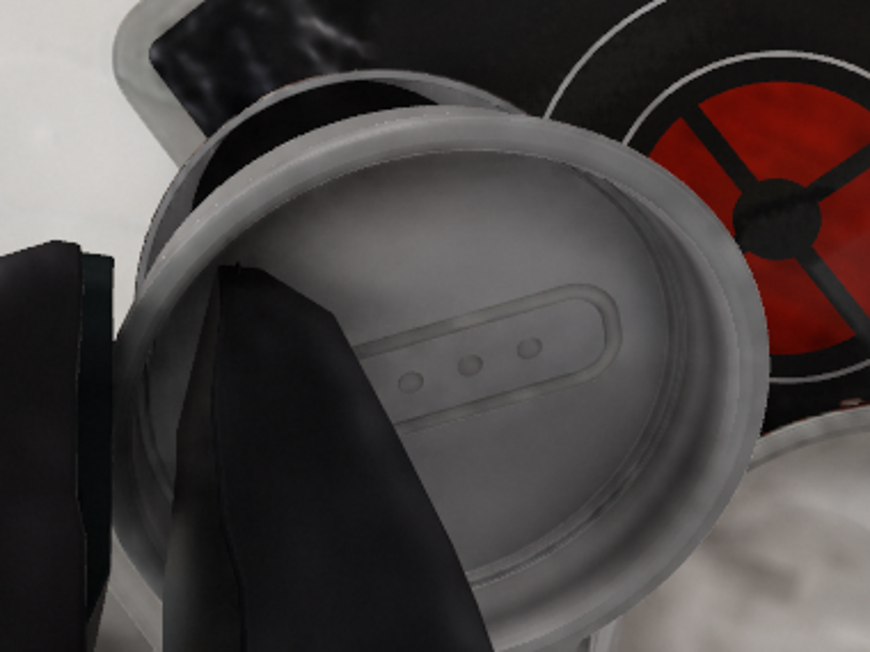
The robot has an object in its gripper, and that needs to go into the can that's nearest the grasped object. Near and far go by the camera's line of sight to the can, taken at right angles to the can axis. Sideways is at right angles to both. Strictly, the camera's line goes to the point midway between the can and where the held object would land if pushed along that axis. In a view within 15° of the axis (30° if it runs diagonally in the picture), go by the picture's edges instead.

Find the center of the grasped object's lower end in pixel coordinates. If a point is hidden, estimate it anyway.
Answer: [406, 373]
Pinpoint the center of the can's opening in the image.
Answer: [380, 319]
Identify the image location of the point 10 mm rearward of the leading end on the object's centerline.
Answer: [437, 436]
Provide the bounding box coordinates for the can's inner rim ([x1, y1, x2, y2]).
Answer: [143, 78, 631, 553]
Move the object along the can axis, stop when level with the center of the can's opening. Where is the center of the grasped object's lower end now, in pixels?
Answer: [385, 322]
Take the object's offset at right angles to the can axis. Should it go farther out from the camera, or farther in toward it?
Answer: Farther in toward the camera, 1 mm.
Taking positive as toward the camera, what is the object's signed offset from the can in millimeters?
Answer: -1 mm
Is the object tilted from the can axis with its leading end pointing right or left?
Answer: Left
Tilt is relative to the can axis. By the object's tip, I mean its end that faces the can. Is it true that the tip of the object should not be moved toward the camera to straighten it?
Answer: Yes
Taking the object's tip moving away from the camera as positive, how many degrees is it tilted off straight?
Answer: -18.6°
